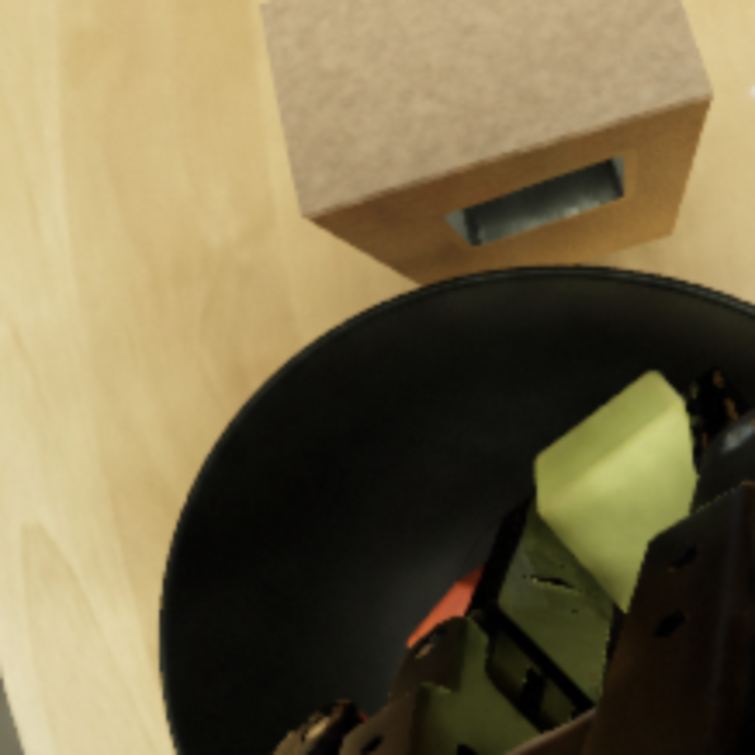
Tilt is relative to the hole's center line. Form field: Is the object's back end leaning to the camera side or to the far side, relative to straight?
The back end leans 14.3° to the far side.

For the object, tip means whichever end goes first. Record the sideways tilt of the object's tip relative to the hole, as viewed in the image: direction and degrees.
Left, 23.7°

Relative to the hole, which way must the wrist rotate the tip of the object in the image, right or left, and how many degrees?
Right, 23.7 degrees

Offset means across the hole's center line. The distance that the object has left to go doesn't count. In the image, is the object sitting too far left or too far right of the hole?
Left

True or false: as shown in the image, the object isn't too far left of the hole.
False
